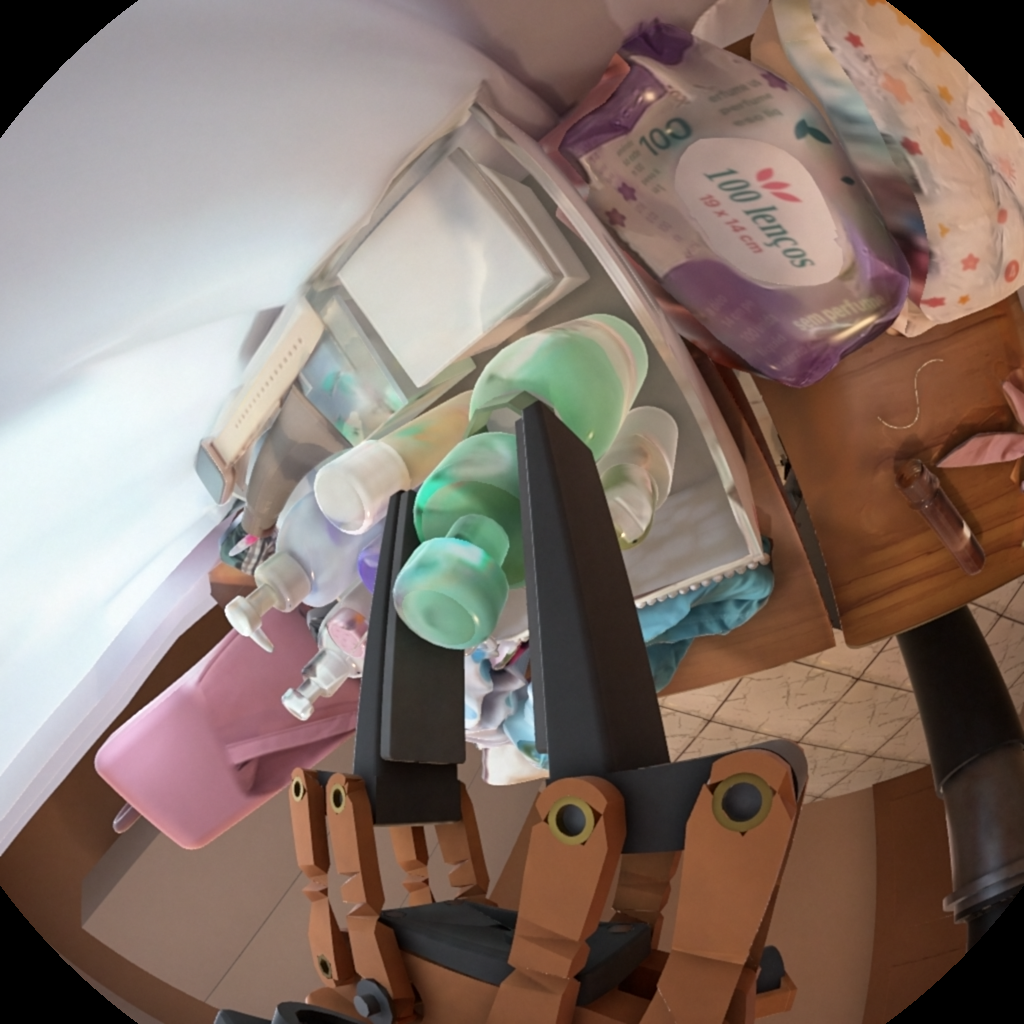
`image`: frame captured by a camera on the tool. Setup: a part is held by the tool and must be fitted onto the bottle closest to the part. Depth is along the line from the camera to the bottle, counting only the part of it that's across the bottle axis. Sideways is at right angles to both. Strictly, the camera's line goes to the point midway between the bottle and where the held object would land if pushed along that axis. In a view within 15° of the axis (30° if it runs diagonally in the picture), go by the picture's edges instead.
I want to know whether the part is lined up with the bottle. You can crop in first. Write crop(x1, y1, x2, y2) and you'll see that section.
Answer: crop(330, 320, 660, 650)
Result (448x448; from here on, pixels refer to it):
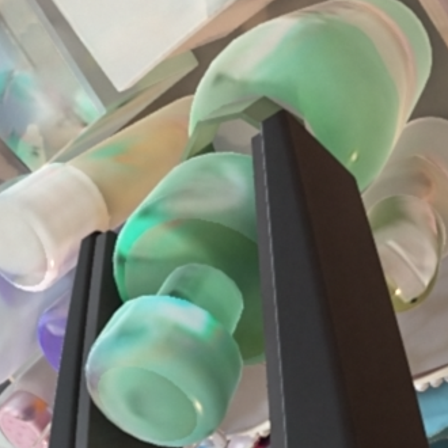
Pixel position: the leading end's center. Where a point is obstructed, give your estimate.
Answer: (236, 237)
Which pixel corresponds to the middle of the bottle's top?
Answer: (236, 172)
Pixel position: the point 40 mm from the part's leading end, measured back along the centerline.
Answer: (152, 394)
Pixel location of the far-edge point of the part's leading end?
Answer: (185, 287)
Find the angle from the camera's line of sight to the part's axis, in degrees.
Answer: 35 deg
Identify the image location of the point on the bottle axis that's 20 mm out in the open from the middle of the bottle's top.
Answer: (196, 209)
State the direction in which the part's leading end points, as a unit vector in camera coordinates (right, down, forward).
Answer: [0.26, -0.54, 0.80]
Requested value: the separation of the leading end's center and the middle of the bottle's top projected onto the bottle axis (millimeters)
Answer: 25.0 mm
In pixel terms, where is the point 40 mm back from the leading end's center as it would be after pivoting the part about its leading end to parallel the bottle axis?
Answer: (116, 375)
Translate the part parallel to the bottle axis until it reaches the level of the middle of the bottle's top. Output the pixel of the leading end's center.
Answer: (281, 185)
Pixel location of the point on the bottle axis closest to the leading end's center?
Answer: (184, 220)
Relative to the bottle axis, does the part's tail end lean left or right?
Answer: right
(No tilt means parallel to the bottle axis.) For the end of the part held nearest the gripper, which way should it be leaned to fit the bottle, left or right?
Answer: left
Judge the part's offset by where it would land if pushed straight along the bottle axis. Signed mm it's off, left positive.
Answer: -9.0 mm
